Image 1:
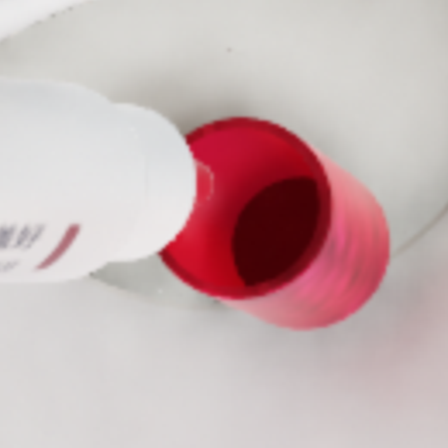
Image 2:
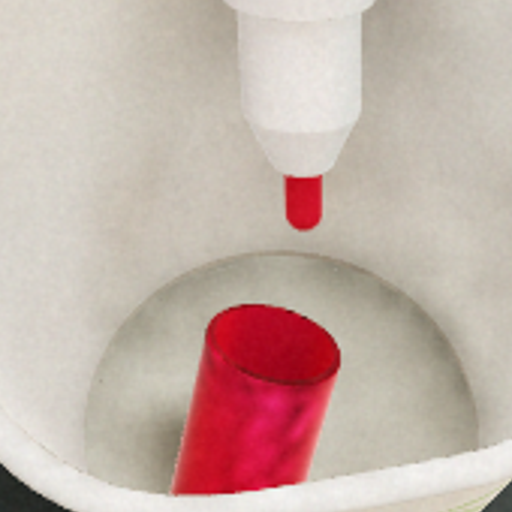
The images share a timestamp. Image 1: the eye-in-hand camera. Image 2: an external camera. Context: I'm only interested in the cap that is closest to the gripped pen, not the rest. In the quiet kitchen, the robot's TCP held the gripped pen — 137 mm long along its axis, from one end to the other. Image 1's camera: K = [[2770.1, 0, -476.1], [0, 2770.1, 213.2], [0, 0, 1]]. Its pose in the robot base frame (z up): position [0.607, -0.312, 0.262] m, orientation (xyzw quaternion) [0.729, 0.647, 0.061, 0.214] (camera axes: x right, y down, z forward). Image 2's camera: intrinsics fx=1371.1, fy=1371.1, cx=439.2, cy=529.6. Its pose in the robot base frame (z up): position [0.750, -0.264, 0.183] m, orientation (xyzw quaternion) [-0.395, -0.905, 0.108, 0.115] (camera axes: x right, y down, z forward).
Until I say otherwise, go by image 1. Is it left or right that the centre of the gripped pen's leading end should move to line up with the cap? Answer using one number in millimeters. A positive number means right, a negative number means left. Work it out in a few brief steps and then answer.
Leading end at (197, 183), cap at (237, 207)
Gap along the axis ≈ 15.1 mm
Pushed straight in, it lands at (235, 206)
Its miss has a component of 1.6 px left
Scale that way ≈ 11.95 px/mm
Offset = 1.6 / 11.95 = 0.1 mm
=> 0.1
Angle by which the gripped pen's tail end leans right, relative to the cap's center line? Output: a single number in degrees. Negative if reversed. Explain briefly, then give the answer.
Leading end at (197, 183)
20 mm back along its center line: (80, 181)
If it were straight, that would be at (137, 149)
The difference has a component of 59.9 px left
At about 13.45 px/mm, that's 59.9 / 13.45 = 4.5 mm
Its tail end leans asin(4.5 / 20) = 13° that way, so its leading end points right
=> -13
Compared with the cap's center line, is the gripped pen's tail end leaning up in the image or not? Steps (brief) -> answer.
Leading end at (197, 183)
20 mm back along its center line: (80, 181)
If it were straight, that would be at (137, 149)
The difference has a component of 27.4 px down in the image
At about 13.39 px/mm, that's 27.4 / 13.39 = 2.0 mm
Its tail end leans asin(2.0 / 20) = 6° that way, so its leading end points up in the image
=> no
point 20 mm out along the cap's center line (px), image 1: (185, 176)
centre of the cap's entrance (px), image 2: (275, 342)
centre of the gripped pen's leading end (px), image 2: (304, 227)
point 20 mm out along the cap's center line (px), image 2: (315, 187)
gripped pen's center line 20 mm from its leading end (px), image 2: (300, 39)
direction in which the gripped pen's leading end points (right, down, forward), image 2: [-0.04, 0.78, 0.63]
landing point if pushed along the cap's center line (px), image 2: (274, 341)
